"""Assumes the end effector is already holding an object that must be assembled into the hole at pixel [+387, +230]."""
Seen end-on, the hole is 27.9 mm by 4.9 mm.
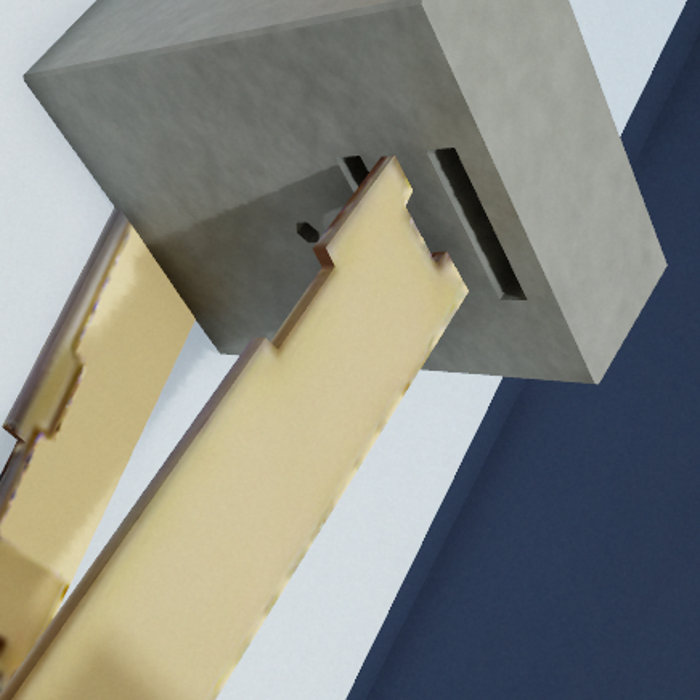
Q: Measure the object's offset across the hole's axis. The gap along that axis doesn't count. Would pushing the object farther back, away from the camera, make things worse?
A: No

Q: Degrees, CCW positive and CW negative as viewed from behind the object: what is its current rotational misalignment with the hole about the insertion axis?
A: 2°

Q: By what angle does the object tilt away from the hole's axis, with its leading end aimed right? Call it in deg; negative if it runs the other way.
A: -1

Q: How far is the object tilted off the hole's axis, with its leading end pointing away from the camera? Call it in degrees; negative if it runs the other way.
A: 1

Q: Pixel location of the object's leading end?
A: (427, 225)

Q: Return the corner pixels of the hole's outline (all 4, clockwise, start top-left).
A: (334, 157), (359, 155), (436, 298), (412, 297)

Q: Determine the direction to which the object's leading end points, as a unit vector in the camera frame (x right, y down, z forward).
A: [0.50, -0.77, 0.40]

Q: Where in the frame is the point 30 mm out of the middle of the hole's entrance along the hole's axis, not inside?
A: (284, 372)

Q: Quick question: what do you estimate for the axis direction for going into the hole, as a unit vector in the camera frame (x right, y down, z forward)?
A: [0.52, -0.76, 0.39]

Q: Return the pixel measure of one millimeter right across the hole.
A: 6.6

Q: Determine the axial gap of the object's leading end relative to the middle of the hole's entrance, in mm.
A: 3.7

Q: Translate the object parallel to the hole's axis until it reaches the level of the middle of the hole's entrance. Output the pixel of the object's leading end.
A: (439, 208)

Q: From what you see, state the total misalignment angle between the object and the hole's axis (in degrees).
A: 1

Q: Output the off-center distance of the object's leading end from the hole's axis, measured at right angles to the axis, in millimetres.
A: 12.3
